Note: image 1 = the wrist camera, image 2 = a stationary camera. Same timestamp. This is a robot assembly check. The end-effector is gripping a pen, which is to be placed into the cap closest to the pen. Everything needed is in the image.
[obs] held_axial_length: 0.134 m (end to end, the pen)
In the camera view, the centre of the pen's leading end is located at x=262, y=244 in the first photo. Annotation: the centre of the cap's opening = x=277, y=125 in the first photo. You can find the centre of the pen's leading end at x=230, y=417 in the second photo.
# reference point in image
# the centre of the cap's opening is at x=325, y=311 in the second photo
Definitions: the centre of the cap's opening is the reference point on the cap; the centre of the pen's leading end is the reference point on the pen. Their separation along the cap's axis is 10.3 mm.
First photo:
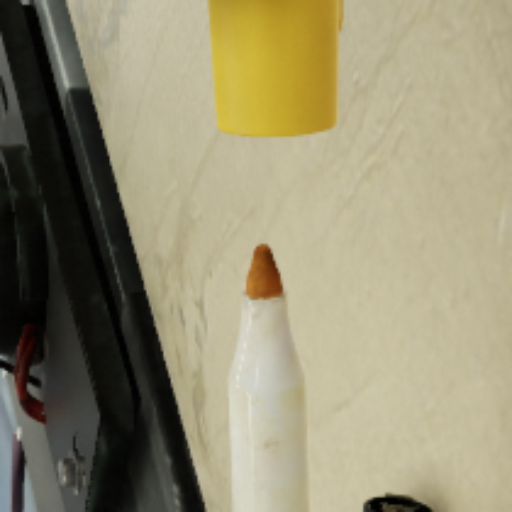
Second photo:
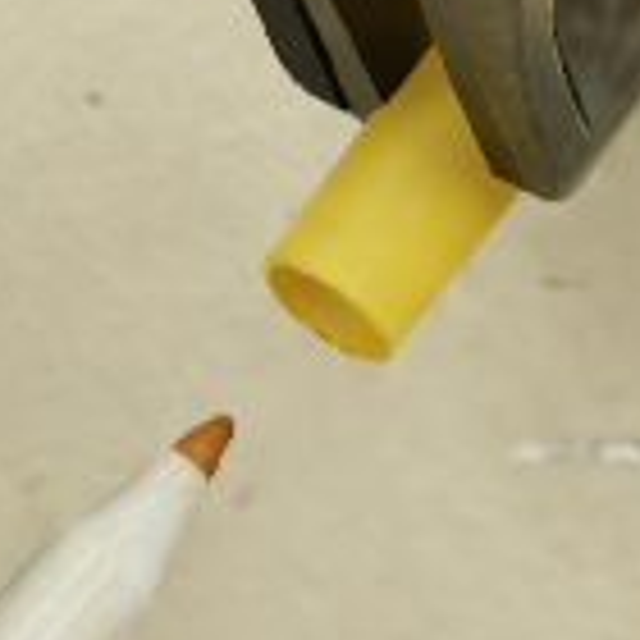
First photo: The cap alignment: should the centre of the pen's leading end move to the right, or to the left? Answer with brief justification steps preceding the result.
Leading end at x=262, y=244, cap at x=277, y=125
Gap along the axis ≈ 10.3 mm
Pushed straight in, it lands at x=257, y=127
Its miss has a component of 19.7 px to the left
Scale that way ≈ 11.22 px/mm
Offset = 19.7 / 11.22 = 1.8 mm
=> Right

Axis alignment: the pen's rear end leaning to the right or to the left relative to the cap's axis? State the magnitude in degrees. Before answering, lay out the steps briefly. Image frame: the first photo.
Leading end at x=262, y=244
20 mm back along its center line: x=269, y=437
If it were straight, that would be at x=271, y=442
The difference has a component of 1.7 px to the left
At about 9.7 px/mm, that's 1.7 / 9.7 = 0.2 mm
Its rear end leans asin(0.2 / 20) = 1° that way, so its leading end points to the right
=> Left, 1 degree

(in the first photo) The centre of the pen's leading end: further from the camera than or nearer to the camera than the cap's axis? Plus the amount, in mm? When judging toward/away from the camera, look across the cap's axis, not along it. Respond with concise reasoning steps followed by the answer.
The first photo: leading end at x=262, y=244, cap at x=277, y=125
The second photo: leading end at x=230, y=417, cap at x=325, y=311
Let g be the gap along the axis, d the offset away from the first photo's camera, and s the offset to the right in the first photo
s ≈ -1.8 mm
In the first photo it looks 10.3 mm out along the axis: 0.98 g - 0.18 d = 10.3
In the second photo it looks -0.7 mm across the axis (right is positive): -0.8 d + 0.6 s = -0.7
Solving: g = 10.4 mm, d = -0.5 mm
=> Nearer, 0.5 mm

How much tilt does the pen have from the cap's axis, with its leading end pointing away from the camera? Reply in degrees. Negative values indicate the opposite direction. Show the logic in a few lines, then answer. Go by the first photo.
Leading end at x=262, y=244
20 mm back along its center line: x=269, y=437
If it were straight, that would be at x=271, y=442
The difference has a component of 5.1 px further from the camera
At about 3.97 px/mm, that's 5.1 / 3.97 = 1.3 mm
Its rear end leans asin(1.3 / 20) = 4° that way, so its leading end points nearer to the camera
=> -4

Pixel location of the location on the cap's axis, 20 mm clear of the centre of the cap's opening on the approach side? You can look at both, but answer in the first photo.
x=285, y=342

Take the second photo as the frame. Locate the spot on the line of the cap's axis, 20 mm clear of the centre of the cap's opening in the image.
x=148, y=541

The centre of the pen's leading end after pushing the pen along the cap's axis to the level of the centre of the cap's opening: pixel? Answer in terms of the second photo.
x=321, y=299

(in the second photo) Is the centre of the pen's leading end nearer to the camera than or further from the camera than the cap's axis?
Nearer

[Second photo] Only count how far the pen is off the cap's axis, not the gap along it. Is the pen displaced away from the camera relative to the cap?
No

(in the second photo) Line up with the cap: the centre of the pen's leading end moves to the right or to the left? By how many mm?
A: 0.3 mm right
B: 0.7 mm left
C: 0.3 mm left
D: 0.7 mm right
D

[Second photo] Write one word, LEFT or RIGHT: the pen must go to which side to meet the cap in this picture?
RIGHT
